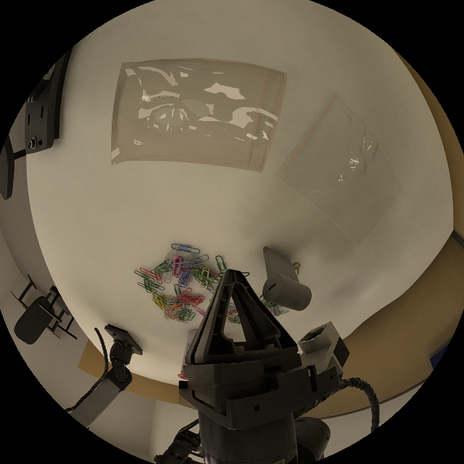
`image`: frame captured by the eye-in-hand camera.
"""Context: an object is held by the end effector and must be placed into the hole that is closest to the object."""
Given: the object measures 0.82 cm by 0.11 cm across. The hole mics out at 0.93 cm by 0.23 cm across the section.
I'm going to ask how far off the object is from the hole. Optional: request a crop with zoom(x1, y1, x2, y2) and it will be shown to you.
zoom(200, 230, 300, 330)
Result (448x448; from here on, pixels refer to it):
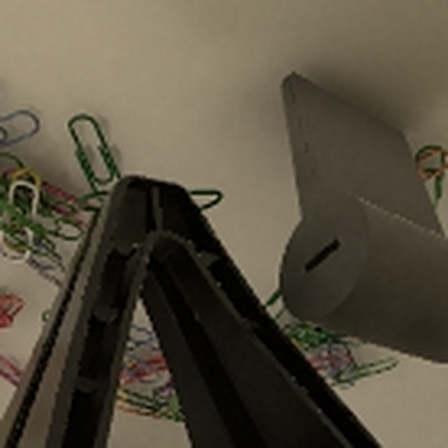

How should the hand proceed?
Tilt the object's rear end 20.4 deg toward the top of the picture and 11.2 deg further from the camera, pivoting on its leading end. Roll it 8.2 deg anticlockwise, as seen from its rear end. Shift the object 2.3 mm toward the bottom of the picture and 25.6 mm nearer to the camera. Then push it straight in.

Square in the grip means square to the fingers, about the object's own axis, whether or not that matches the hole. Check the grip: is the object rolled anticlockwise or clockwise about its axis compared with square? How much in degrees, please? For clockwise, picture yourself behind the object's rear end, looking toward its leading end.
Hard to tell from this view: probably between 26.0 deg clockwise and 2.0 deg anticlockwise. A closer look or another angle would help.
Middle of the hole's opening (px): (321, 256)
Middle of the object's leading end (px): (219, 200)
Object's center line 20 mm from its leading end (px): (132, 202)
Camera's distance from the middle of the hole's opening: 13.5 cm
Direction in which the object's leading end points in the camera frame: [0.86, 0.11, 0.50]

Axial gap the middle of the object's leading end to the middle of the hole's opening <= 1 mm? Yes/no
No
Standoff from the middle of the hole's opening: 9.8 mm
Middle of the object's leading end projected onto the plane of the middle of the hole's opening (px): (258, 216)
